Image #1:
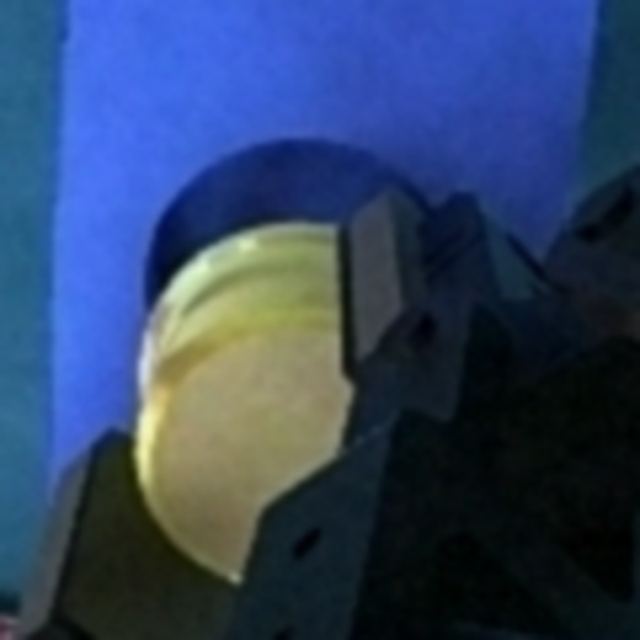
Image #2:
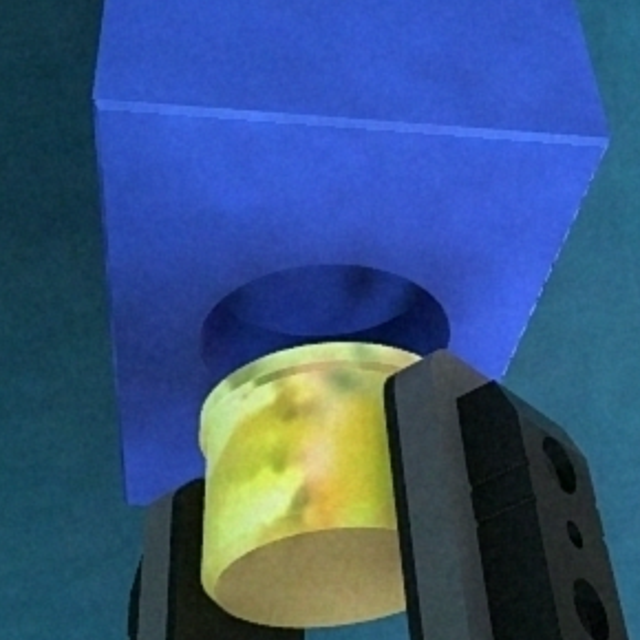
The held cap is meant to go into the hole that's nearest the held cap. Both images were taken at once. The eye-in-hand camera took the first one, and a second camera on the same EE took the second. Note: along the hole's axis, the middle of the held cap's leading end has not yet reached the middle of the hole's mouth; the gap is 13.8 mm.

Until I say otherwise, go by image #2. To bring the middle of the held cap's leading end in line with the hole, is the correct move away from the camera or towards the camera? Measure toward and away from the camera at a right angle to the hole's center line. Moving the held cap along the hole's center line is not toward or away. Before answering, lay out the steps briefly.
Image #2: leading end at [330, 415], hole at [325, 344]
Image #1: leading end at [297, 367], hole at [298, 287]
Let g be the gap along the axis, d the offset away from image #2's camera, and s the offset to the right in image #2
s ≈ 0.3 mm
In image #2 it looks 9.1 mm out along the axis: 0.81 g + 0.58 d = 9.1
In image #1 it looks 8.5 mm out along the axis: 0.37 g - 0.93 d + 0.05 s = 8.5
Solving: g = 13.8 mm, d = -3.6 mm
Answer: away
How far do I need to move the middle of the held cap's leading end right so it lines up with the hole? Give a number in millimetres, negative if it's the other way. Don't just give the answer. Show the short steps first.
Leading end at [330, 415], hole at [325, 344]
Gap along the axis ≈ 13.8 mm
Pushed straight in, it lands at [326, 328]
Its miss has a component of 2.0 px right
Scale that way ≈ 7.32 px/mm
Offset = 2.0 / 7.32 = 0.3 mm
Answer: -0.3
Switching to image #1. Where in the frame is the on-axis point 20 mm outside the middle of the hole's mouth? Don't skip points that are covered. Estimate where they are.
[298, 359]
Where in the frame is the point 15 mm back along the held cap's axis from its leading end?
[295, 429]
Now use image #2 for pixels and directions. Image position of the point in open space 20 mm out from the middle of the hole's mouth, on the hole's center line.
[331, 471]
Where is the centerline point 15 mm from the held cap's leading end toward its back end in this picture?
[337, 521]
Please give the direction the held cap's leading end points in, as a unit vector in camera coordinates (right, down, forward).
[-0.08, -0.82, 0.56]
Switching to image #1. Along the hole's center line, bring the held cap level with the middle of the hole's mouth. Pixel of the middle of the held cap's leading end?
[297, 317]
